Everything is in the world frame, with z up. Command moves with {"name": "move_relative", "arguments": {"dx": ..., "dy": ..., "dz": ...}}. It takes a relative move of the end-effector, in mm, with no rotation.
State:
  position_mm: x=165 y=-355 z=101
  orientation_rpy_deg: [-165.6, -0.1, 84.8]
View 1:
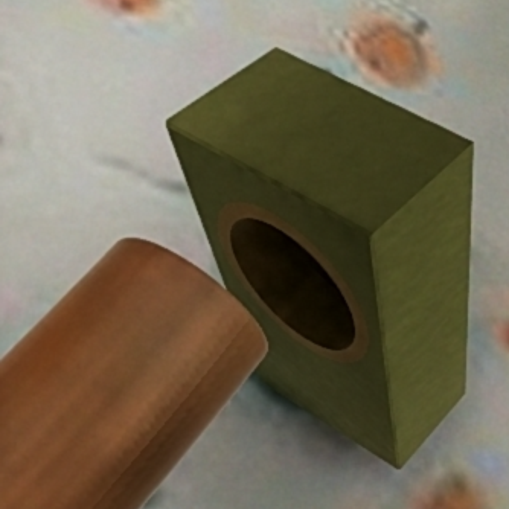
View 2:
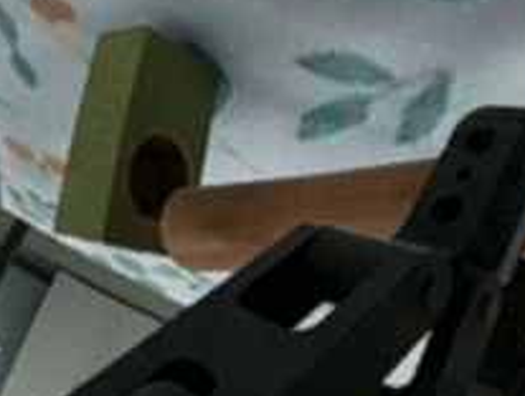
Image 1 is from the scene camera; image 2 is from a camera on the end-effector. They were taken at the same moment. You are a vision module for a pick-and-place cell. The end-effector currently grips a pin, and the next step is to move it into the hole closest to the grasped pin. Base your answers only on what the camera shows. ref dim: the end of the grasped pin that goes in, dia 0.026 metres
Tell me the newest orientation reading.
[-165.6, -0.1, 84.8]
